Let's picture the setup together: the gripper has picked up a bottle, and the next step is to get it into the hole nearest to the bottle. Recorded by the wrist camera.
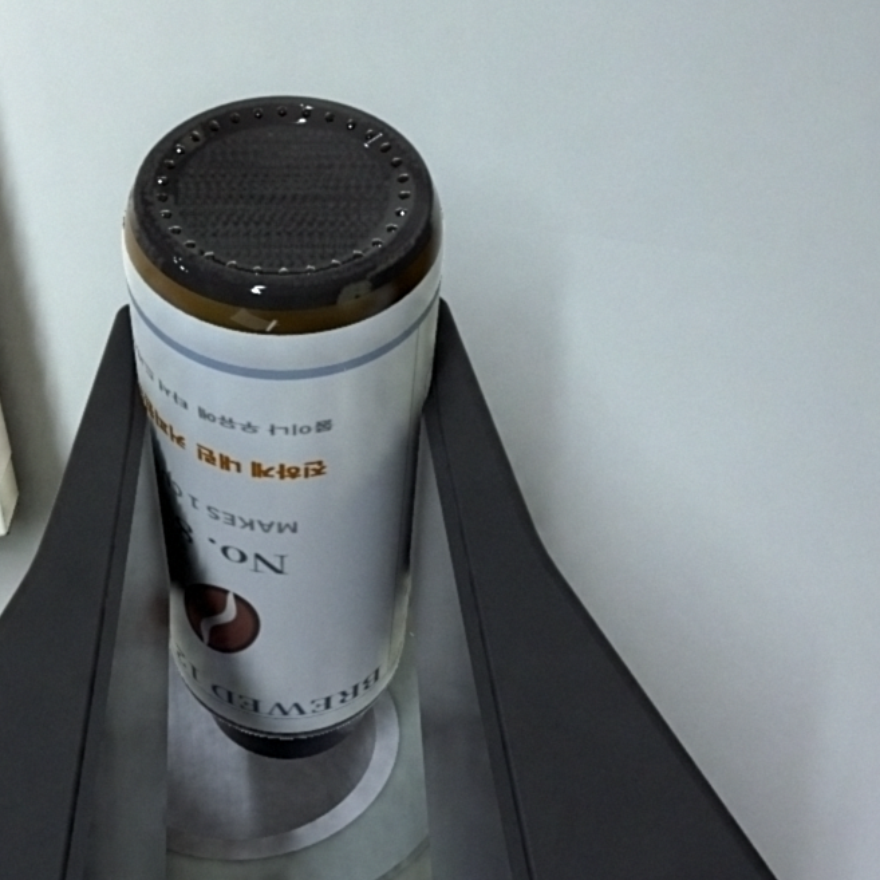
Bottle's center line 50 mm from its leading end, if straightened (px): (279, 287)
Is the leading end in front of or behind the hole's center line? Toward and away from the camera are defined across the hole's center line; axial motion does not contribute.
Behind
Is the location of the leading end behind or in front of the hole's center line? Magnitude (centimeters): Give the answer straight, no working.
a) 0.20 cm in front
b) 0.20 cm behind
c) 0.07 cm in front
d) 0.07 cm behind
b
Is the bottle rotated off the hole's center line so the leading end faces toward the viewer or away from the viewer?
Away
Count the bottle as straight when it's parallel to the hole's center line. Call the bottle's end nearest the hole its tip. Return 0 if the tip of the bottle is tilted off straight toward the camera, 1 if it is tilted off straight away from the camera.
1
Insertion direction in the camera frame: [0.02, 0.80, 0.61]
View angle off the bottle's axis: 30°
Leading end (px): (287, 685)
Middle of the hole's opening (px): (239, 728)
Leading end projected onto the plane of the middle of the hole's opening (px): (287, 712)
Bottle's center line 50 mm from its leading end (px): (284, 373)
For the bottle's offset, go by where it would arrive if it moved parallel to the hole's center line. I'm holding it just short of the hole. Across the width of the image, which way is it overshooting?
To the right.
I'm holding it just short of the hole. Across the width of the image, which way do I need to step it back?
To the left.
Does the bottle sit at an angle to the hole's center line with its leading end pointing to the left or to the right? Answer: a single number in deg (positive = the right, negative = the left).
0
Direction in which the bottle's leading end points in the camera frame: [0.01, 0.64, 0.77]
